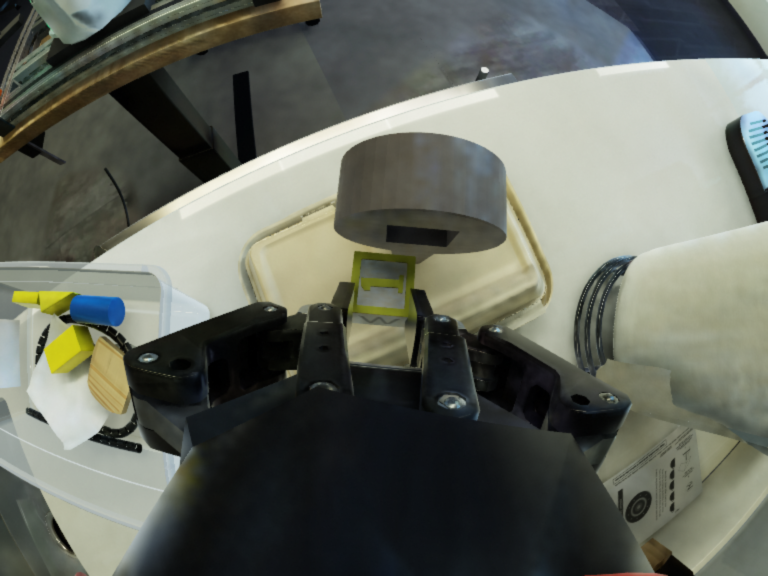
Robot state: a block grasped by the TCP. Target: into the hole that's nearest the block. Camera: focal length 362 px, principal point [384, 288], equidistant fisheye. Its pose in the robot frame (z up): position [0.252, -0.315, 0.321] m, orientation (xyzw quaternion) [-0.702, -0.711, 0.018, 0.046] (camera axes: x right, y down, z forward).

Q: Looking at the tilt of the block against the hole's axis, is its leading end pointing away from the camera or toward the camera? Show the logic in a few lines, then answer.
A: If it were straight, the block would be seen about 81° from end-on
It's seen about 71° from end-on
Its rear end leans 81 - 71 = 10° toward the camera, so its leading end points away from the camera
So: Away
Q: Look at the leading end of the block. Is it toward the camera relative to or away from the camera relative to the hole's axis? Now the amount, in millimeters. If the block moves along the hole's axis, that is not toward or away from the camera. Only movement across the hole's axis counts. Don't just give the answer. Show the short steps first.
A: Leading end at [384, 264], hole at [419, 237]
Gap along the axis ≈ 11.8 mm
Pushed straight in, it lands at [385, 241]
Its miss has a component of 6.8 px away from the camera
Scale that way ≈ 0.46 px/mm
Offset = 6.8 / 0.46 = 14.8 mm
So: 14.8 mm away
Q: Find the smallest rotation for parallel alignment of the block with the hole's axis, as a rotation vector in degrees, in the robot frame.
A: [1, 10, 1]
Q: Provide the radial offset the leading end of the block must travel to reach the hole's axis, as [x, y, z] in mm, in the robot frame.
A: [1.0, 15.3, 15.9]
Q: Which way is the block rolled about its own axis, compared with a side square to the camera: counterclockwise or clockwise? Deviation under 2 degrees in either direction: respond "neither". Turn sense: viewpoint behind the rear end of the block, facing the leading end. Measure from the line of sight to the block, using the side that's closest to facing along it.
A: neither
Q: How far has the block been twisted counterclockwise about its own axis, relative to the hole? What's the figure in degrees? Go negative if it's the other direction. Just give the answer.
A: -1
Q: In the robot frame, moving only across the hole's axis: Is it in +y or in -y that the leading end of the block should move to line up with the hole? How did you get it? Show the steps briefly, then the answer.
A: Move right ≈ 16.5 mm, along [0.07, 1.00, 0.07]
Move away from the camera ≈ -14.7 mm, along [0.00, 0.07, -1.00]
y: 16.5 × 1.0 + -14.7 × 0.07 = 15.5 mm
So: +y
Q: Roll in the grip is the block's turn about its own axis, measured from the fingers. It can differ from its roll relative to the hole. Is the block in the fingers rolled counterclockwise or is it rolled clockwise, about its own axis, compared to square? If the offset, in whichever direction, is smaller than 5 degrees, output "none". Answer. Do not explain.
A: none
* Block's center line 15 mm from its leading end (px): [381, 292]
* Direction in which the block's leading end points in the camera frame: [0.08, -0.96, 0.26]
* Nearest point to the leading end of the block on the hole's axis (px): [418, 261]
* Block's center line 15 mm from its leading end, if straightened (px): [381, 293]
